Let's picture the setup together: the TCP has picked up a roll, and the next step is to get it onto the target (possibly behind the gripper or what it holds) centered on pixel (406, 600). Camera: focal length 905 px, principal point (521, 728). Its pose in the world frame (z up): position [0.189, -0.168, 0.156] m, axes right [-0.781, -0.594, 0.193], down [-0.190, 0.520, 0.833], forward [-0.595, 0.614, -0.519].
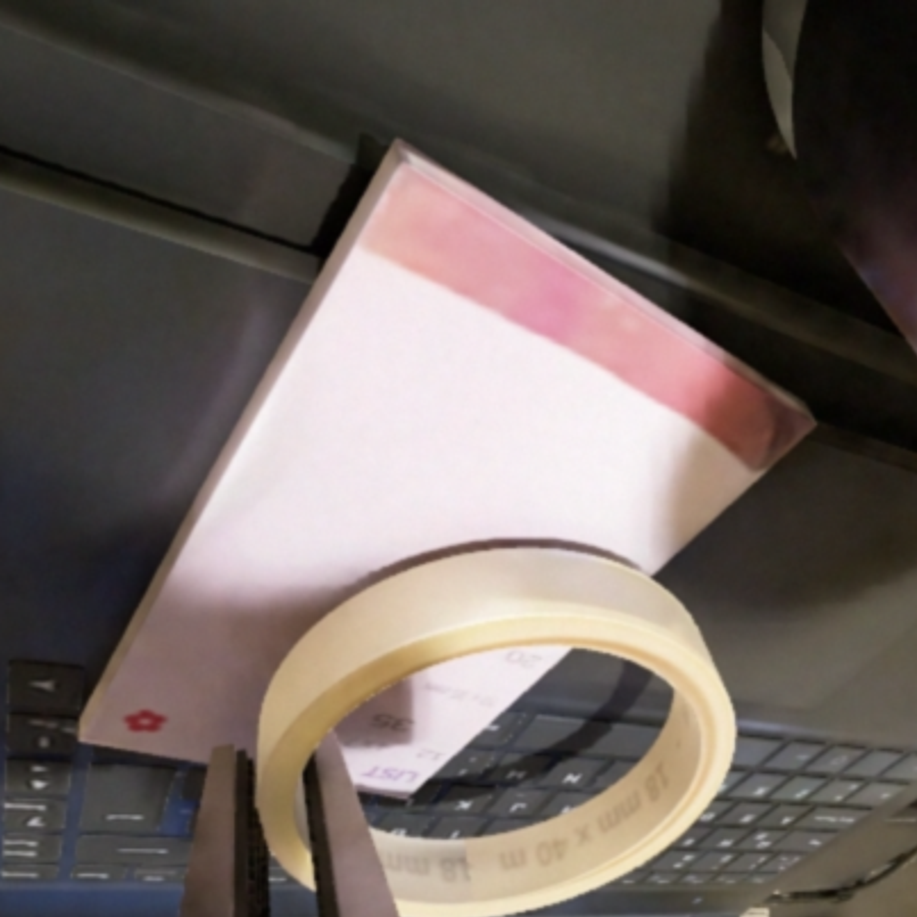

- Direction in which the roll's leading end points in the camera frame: [-0.16, -0.72, 0.67]
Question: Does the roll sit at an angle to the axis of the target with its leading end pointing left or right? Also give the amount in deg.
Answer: Right, 1.2 degrees
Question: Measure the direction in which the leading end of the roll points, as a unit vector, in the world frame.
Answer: [-0.14, 0.13, -0.98]
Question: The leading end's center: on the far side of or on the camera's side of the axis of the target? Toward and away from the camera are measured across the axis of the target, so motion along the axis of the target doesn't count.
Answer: Far side
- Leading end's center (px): (488, 726)
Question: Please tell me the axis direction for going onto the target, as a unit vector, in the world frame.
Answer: [0.00, 0.00, -1.00]
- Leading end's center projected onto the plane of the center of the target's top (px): (478, 678)
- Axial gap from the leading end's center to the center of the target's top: 13.1 mm
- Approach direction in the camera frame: [-0.19, -0.83, 0.52]
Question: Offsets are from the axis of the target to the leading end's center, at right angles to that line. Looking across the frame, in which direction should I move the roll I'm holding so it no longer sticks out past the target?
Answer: To the left.
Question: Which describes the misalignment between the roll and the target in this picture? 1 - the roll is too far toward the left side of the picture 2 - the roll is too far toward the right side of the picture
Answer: 2
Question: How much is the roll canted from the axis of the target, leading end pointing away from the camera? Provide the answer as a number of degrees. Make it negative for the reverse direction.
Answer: 10.9
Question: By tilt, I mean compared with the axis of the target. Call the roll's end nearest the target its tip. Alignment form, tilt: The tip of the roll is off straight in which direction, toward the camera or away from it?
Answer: The tip is off straight by 10.9° away from the camera.
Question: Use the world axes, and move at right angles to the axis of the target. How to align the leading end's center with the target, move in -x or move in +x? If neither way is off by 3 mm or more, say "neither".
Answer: +x
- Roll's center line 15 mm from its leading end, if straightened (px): (500, 786)
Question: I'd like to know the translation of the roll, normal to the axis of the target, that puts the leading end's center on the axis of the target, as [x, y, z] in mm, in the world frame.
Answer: [28.5, -16.2, 0.0]
